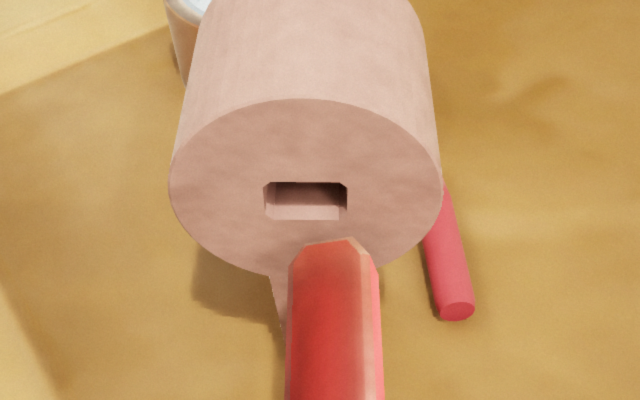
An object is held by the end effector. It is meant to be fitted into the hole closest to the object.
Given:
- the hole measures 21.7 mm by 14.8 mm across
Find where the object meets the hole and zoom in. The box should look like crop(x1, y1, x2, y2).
crop(140, 40, 500, 400)
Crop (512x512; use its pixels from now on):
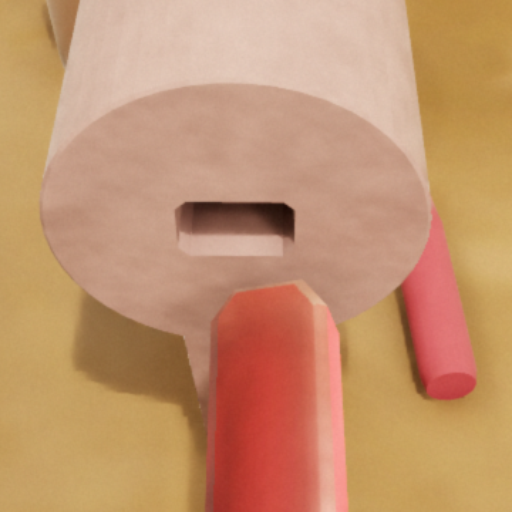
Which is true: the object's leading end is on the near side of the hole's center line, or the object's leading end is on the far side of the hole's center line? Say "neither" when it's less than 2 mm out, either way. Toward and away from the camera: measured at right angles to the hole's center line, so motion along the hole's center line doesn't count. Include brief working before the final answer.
Leading end at [275, 298], hole at [235, 229]
Gap along the axis ≈ 12.0 mm
Pushed straight in, it lands at [275, 248]
Its miss has a component of 17.6 px to the far side
Scale that way ≈ 3.56 px/mm
Offset = 17.6 / 3.56 = 4.9 mm
=> Far side
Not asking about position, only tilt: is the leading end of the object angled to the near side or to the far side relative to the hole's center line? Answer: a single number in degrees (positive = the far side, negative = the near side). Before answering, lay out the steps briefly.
Leading end at [275, 298]
30 mm back along its center line: [275, 454]
If it were straight, that would be at [274, 446]
The difference has a component of 9.3 px to the far side
At about 3.16 px/mm, that's 9.3 / 3.16 = 2.9 mm
Its back end leans asin(2.9 / 30) = 6° that way, so its leading end points to the near side
=> -6
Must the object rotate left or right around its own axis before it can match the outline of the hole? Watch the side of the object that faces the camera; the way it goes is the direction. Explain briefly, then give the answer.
Across its leading end, its midline runs from [237, 304] to [314, 293]
Matched to the hole, that would run from [235, 298] to [315, 299]
So it's rolled about 15° left
=> Right
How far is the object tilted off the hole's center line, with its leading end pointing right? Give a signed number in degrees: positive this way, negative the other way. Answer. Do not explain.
0
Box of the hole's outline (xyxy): [173, 201, 295, 256]
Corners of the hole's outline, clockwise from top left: [173, 201], [295, 202], [293, 256], [178, 255]
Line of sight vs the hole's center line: 48°
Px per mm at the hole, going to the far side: 3.6
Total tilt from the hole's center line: 6°
